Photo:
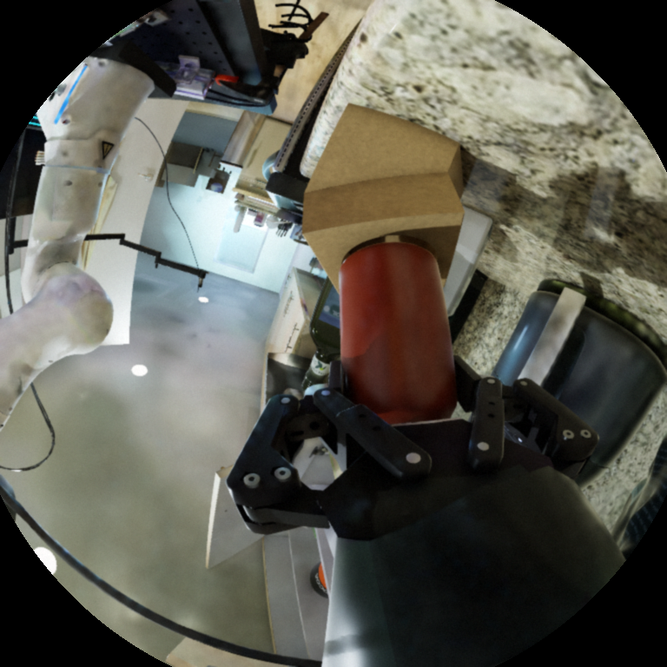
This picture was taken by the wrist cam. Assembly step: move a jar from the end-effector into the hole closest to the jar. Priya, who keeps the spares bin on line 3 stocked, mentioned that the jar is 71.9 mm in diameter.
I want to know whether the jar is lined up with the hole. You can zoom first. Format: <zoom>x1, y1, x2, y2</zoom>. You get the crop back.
<zoom>200, 180, 530, 510</zoom>
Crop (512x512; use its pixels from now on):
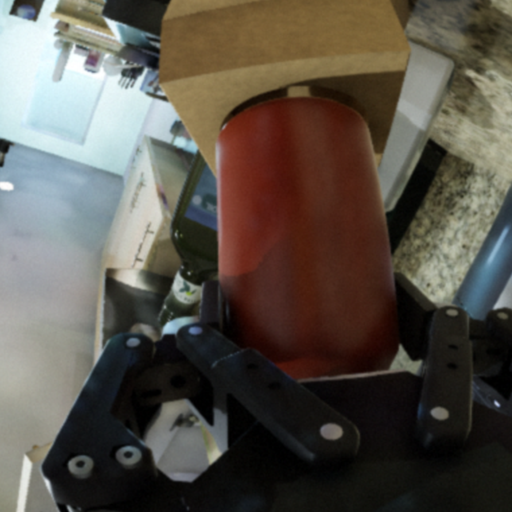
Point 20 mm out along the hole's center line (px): (299, 168)
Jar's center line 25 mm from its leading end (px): (297, 186)
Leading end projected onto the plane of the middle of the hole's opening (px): (290, 127)
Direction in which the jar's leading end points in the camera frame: [-0.02, -0.96, 0.29]

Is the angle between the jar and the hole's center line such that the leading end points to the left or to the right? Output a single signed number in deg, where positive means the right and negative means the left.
0.5

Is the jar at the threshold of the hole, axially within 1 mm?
No
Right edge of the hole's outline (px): (368, 124)

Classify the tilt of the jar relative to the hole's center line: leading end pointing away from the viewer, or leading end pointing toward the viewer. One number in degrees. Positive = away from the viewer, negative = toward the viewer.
0.7

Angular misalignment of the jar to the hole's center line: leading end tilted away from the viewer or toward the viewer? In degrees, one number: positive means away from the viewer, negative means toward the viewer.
0.7

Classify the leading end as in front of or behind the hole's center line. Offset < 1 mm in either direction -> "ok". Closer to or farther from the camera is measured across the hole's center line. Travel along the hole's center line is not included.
In front

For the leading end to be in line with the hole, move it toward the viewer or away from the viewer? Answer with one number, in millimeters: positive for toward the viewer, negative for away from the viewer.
-4.5
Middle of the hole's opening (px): (294, 131)
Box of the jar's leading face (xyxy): [219, 93, 364, 170]
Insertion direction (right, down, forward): [-0.03, -0.96, 0.28]
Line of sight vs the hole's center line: 59.5°
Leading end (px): (292, 137)
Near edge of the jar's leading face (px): (285, 94)
